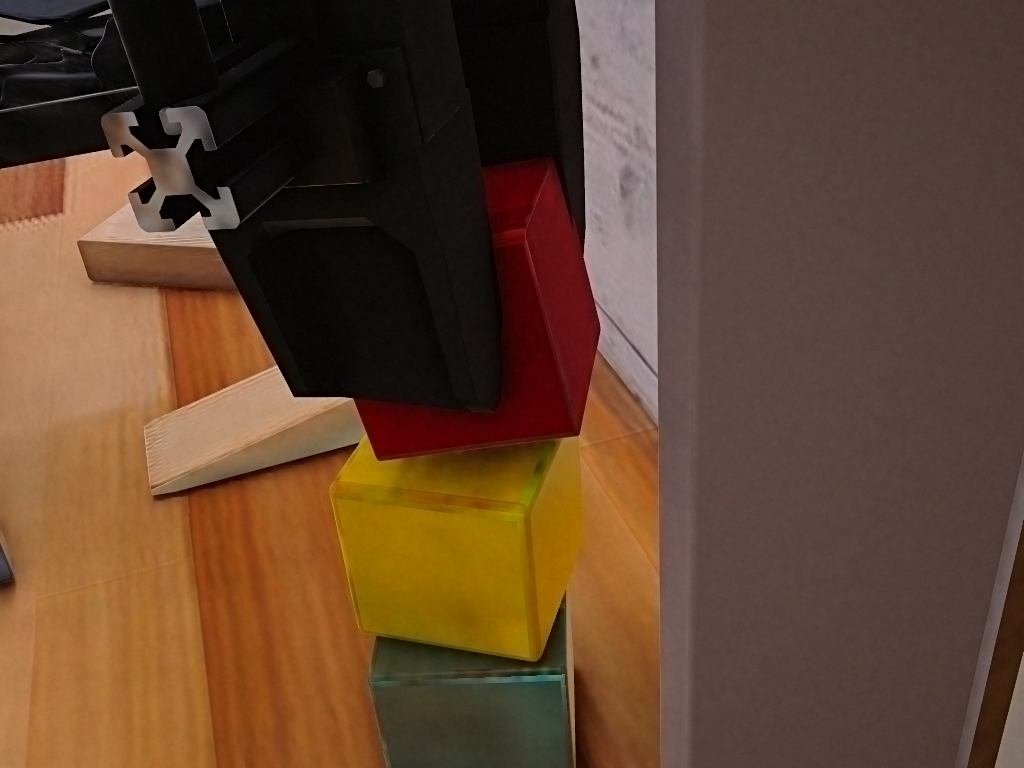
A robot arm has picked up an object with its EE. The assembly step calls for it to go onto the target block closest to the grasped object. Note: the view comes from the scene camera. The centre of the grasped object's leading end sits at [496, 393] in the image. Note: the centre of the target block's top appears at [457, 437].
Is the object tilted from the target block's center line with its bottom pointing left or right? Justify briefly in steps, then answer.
Bottom at [496, 393]
10 mm back along its center line: [476, 332]
If it were straight, that would be at [489, 332]
The difference has a component of 12.7 px left
At about 7.3 px/mm, that's 12.7 / 7.3 = 1.7 mm
Its top leans asin(1.7 / 10) = 10° that way, so its bottom points right
Final answer: Right
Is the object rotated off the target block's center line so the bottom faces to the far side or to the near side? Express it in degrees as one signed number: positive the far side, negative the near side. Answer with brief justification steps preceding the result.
Bottom at [496, 393]
10 mm back along its center line: [476, 332]
If it were straight, that would be at [489, 332]
The difference has a component of 2.7 px to the far side
At about 3.63 px/mm, that's 2.7 / 3.63 = 0.7 mm
Its top leans asin(0.7 / 10) = 4° that way, so its bottom points to the near side
Final answer: -4
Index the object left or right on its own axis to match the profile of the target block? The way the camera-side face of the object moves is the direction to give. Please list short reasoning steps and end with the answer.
Across its bottom, its midline runs from [405, 406] to [591, 379]
Matched to the target block, that would run from [408, 399] to [589, 386]
So it's rolled about 7° right
Final answer: Left
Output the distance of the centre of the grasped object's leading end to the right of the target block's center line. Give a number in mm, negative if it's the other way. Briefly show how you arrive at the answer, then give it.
Bottom at [496, 393], target block at [457, 437]
Gap along the axis ≈ 6.4 mm
Pushed straight on, it lands at [499, 430]
Its miss has a component of 42.7 px right
Scale that way ≈ 6.92 px/mm
Offset = 42.7 / 6.92 = 6.2 mm
Final answer: 6.2
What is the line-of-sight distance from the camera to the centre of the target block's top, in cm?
15.6 cm
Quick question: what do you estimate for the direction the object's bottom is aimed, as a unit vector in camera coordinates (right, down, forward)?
[0.26, 0.84, 0.47]
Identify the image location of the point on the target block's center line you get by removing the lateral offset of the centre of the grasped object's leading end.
[452, 400]
